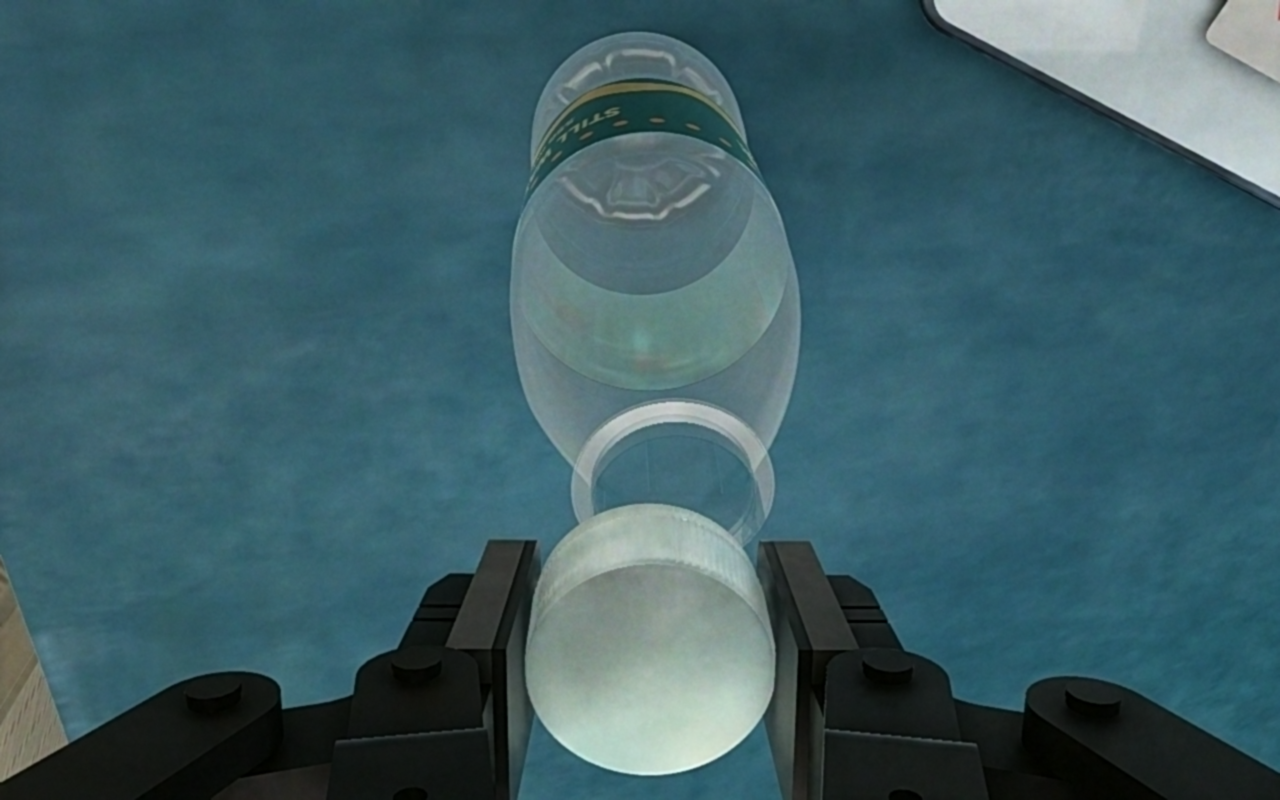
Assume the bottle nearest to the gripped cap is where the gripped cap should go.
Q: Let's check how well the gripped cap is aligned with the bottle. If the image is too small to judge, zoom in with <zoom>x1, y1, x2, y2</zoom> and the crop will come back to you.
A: <zoom>400, 330, 870, 800</zoom>
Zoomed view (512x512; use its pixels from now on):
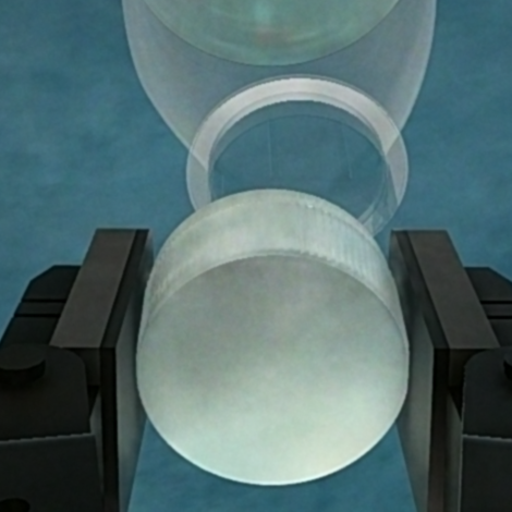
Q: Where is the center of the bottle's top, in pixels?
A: (304, 249)
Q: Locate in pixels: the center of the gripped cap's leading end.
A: (270, 298)
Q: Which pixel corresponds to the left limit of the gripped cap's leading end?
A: (148, 306)
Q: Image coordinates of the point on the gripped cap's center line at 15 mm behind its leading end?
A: (272, 367)
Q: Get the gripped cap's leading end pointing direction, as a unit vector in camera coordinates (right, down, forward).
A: [-0.01, -0.35, 0.94]
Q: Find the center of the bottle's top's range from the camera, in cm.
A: 15.8 cm
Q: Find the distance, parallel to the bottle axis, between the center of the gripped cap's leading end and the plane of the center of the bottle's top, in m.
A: 0.0061 m
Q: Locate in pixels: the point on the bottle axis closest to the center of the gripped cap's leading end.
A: (307, 279)
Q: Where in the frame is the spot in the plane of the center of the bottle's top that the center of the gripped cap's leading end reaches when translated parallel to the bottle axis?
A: (268, 268)
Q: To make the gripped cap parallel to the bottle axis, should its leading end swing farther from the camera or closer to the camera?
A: closer
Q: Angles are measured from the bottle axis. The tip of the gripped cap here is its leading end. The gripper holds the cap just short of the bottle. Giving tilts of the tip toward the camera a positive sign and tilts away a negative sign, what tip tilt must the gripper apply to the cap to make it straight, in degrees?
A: +8°
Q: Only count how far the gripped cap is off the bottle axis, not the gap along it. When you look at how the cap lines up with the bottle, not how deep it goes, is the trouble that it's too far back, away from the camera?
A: Yes
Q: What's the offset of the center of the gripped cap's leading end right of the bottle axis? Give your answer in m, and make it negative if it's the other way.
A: -0.0048
